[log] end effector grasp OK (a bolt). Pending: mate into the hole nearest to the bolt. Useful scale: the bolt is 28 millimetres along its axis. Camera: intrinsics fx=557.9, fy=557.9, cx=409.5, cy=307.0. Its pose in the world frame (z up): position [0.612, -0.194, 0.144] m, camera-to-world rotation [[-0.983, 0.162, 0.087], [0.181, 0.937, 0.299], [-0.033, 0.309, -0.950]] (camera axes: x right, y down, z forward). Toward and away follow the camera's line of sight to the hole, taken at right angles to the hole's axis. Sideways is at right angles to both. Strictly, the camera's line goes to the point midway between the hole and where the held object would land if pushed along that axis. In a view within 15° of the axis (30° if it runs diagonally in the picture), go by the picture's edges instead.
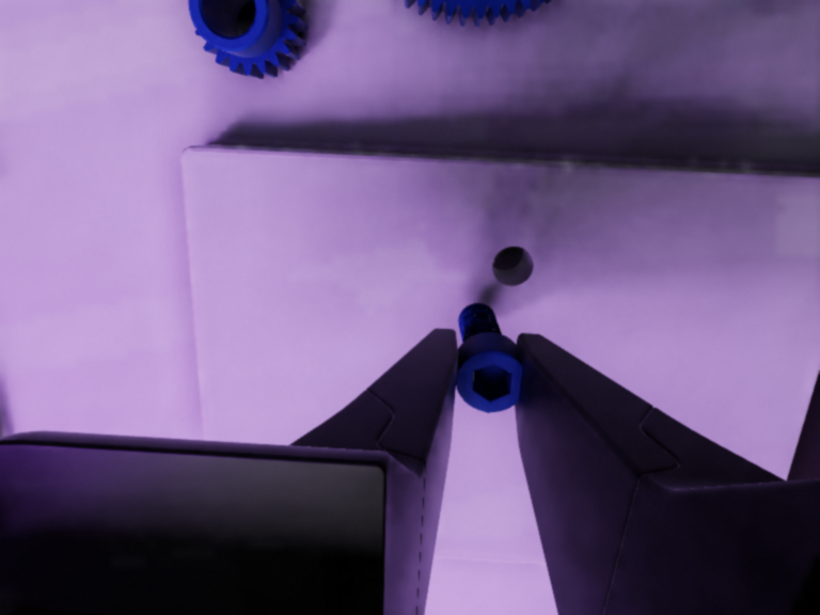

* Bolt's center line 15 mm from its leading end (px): (481, 349)

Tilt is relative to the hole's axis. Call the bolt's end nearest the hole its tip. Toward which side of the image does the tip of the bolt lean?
Right

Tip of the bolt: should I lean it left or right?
Left.
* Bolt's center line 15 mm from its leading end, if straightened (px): (483, 343)

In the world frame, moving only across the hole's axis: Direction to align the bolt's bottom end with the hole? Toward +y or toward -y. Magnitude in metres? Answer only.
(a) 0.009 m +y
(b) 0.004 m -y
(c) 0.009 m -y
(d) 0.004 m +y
c
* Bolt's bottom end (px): (476, 319)

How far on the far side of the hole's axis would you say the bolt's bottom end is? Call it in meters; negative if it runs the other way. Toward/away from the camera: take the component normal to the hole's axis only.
0.007
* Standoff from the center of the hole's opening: 0.005 m
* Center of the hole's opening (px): (513, 266)
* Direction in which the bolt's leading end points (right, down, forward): [0.06, -0.38, 0.92]

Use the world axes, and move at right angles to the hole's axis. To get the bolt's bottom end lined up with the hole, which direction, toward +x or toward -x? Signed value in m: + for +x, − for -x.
-0.010
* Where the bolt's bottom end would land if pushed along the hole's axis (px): (475, 311)
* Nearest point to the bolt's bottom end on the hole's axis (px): (516, 271)

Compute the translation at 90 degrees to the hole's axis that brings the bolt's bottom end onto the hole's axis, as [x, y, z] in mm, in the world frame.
[-10.0, -9.3, 0.0]

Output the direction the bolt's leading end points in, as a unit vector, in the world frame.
[-0.04, -0.07, -1.00]

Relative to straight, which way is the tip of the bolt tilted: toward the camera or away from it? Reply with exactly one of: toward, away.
toward
